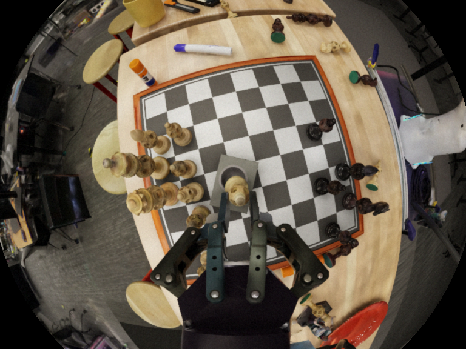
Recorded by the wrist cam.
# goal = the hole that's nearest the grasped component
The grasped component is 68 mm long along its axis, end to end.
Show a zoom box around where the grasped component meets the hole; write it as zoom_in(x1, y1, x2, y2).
zoom_in(210, 140, 310, 240)
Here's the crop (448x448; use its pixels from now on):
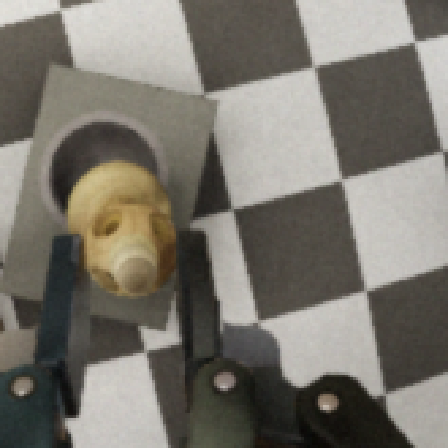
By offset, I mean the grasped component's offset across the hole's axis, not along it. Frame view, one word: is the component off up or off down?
down
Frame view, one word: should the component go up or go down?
up
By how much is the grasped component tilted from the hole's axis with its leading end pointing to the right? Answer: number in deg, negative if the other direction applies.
-4
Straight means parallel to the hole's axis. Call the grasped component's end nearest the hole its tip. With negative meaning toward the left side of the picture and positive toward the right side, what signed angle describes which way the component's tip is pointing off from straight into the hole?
-4°
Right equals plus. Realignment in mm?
-4.0 mm
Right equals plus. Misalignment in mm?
4.0 mm
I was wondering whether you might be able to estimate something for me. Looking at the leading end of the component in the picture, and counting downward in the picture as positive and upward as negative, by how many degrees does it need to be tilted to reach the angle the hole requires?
+8°
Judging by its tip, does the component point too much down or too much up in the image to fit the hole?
up
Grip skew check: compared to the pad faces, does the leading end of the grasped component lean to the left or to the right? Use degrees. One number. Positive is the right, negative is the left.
-8
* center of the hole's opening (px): (103, 177)
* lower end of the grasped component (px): (117, 211)
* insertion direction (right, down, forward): [0.02, 0.01, 1.00]
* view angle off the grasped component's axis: 12°
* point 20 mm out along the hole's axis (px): (102, 178)
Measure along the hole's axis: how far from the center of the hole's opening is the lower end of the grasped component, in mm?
Unclear when looking along the axis: about 0 to 16 mm. A look from the side would help.
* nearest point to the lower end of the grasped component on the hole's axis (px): (103, 177)
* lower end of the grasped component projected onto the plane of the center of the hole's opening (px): (117, 210)
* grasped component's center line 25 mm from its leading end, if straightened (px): (117, 218)
